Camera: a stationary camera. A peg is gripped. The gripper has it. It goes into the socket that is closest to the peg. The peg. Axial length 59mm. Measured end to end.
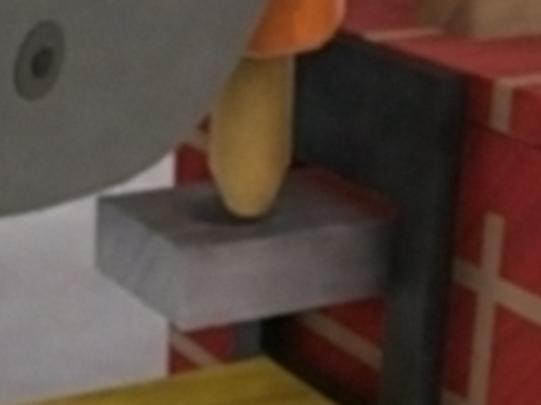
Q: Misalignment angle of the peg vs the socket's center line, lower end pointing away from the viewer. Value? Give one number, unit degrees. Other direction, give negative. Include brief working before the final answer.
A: If it were straight, the peg would be seen about 72° from end-on
It's seen about 66° from end-on
Its rear end leans 72 - 66 = 6° toward the viewer, so its lower end points away from the viewer
Answer: 6
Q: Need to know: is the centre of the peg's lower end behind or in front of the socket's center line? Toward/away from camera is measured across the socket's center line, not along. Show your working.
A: Lower end at (248, 208), socket at (229, 208)
Gap along the axis ≈ 2.7 mm
Pushed straight in, it lands at (247, 240)
Its miss has a component of 31.1 px toward the viewer
Scale that way ≈ 3.76 px/mm
Offset = 31.1 / 3.76 = 8.3 mm
Answer: in front
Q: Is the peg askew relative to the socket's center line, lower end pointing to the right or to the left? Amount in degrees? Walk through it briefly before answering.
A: Lower end at (248, 208)
10 mm back along its center line: (251, 92)
If it were straight, that would be at (254, 88)
The difference has a component of 3.0 px to the left
At about 12.75 px/mm, that's 3.0 / 12.75 = 0.2 mm
Its rear end leans asin(0.2 / 10) = 1° that way, so its lower end points to the right
Answer: 1 deg right
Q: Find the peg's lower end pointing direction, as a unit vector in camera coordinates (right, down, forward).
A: [0.00, 0.90, 0.43]
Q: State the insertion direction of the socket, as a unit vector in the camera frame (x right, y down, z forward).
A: [-0.03, 0.95, 0.32]
